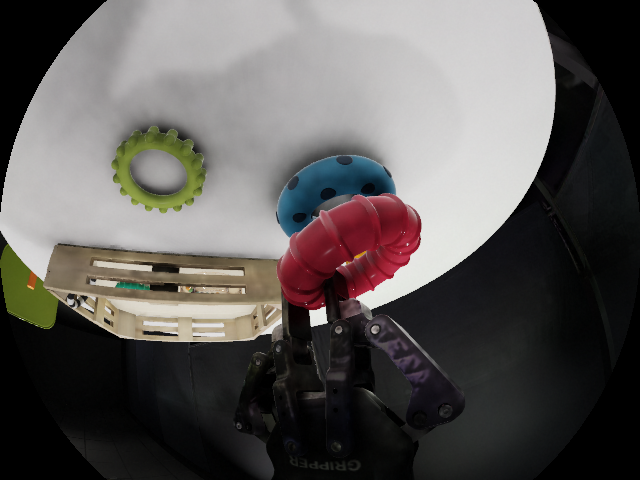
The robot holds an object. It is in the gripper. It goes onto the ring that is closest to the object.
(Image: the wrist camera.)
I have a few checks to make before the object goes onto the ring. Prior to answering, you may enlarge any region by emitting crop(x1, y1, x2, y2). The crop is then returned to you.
crop(240, 90, 480, 330)
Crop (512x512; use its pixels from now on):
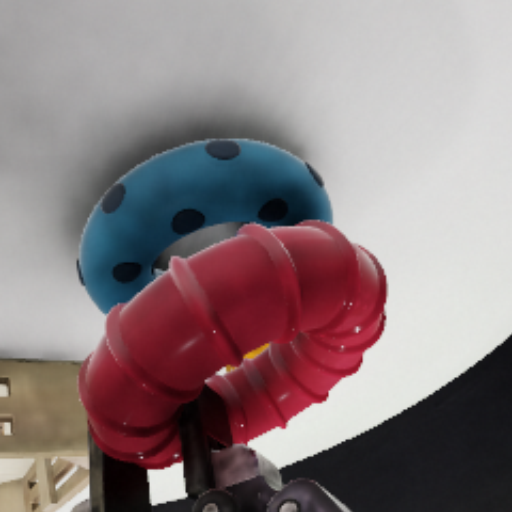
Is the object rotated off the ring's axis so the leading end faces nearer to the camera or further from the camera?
Further
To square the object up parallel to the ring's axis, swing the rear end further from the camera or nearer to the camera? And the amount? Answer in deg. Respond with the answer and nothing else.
Further, 2°
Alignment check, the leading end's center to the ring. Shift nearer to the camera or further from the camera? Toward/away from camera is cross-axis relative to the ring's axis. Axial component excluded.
Further
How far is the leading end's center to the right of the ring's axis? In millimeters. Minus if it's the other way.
-4.7
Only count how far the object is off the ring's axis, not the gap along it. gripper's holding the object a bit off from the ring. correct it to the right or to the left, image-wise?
to the right
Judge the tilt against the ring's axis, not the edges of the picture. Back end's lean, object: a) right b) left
a
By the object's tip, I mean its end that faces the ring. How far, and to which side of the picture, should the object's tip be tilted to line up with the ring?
11° to the right
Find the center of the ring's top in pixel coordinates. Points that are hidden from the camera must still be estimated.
[221, 282]
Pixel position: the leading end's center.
[219, 323]
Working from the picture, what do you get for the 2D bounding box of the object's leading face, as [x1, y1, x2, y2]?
[92, 222, 330, 397]
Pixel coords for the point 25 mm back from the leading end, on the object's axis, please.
[258, 390]
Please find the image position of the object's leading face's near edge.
[189, 243]
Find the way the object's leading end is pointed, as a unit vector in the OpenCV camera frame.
[-0.39, -0.75, 0.54]
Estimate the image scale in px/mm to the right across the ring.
2.8
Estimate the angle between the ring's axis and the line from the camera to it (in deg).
57°
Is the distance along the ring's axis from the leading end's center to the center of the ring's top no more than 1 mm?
No
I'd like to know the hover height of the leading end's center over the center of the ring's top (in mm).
22.6 mm
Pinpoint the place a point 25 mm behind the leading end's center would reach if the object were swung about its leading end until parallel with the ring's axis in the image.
[243, 397]
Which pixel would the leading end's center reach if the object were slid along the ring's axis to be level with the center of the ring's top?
[201, 266]
